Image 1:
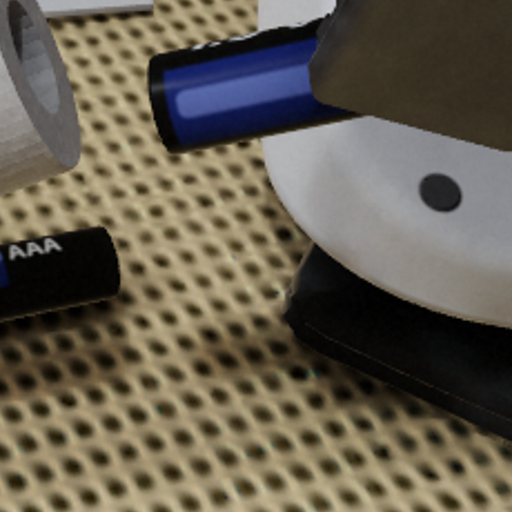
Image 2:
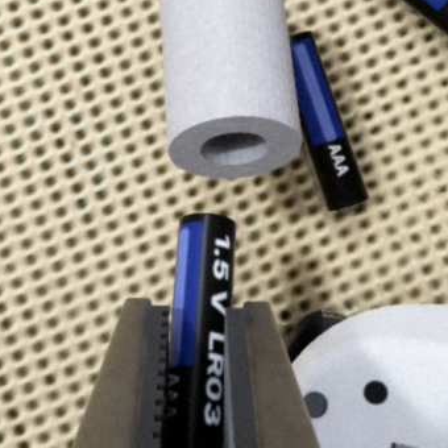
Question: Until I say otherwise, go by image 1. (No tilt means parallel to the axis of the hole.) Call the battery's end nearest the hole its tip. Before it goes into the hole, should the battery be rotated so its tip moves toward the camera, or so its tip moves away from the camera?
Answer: It should be rotated so its tip moves toward the camera.
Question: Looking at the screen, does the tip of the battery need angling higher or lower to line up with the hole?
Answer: Lower
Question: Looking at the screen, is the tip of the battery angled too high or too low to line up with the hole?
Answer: Too high
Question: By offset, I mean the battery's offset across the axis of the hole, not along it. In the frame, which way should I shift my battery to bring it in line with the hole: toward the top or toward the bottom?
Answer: top
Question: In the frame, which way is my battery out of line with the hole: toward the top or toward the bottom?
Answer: bottom
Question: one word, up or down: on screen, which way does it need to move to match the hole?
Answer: up
